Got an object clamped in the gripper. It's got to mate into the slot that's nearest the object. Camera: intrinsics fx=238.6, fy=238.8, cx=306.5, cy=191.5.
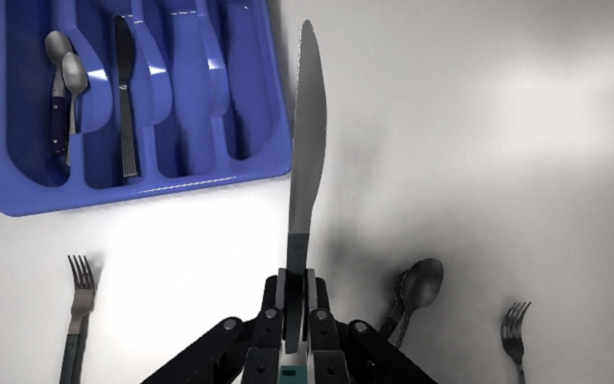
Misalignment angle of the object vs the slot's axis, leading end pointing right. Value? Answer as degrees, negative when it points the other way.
0

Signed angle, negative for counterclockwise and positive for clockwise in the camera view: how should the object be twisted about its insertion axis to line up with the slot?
9°

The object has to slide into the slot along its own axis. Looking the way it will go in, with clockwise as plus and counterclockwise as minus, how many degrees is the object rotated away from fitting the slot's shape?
-9°

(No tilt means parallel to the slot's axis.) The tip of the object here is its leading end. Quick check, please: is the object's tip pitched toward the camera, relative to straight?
Yes

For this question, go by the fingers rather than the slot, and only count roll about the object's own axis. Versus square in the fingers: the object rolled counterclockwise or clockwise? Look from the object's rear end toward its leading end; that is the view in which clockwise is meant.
counterclockwise

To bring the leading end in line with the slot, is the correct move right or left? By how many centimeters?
left, 0.07 cm

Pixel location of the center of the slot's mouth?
[289, 373]

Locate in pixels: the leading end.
[291, 352]

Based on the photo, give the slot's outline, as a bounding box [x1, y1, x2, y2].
[282, 370, 296, 376]

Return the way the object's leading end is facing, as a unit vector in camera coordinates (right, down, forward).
[-0.07, 0.91, 0.40]

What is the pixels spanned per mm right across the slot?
1.2

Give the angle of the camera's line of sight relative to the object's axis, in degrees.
32 deg

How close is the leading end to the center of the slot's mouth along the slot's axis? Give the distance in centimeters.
2.96 cm

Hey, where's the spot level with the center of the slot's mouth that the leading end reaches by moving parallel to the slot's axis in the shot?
[289, 373]

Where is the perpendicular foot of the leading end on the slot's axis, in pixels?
[290, 351]
